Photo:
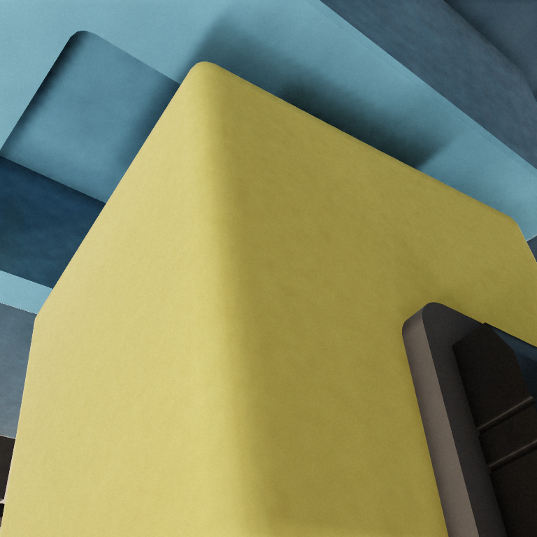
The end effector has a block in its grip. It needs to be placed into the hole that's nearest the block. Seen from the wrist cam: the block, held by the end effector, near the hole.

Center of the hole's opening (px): (153, 225)
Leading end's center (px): (266, 267)
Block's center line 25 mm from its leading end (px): (281, 375)
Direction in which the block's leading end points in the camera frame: [-0.10, -0.76, 0.64]
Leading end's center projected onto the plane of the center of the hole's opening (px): (262, 199)
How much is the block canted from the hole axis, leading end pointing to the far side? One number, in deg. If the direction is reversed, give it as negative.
4
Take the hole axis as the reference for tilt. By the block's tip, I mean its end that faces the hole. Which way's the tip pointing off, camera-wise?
Away from the camera.
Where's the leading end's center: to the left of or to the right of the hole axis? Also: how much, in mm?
24.0 mm right
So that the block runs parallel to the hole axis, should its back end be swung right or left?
Left
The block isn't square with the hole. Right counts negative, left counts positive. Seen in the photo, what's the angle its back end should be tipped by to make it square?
3°
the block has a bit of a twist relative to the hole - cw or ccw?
ccw
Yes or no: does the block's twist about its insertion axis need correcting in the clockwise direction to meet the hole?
Yes
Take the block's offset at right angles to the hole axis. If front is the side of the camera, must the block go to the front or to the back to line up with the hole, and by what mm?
To the back, 9.2 mm.
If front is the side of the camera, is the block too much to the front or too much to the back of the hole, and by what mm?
Too much to the front, 9.2 mm.
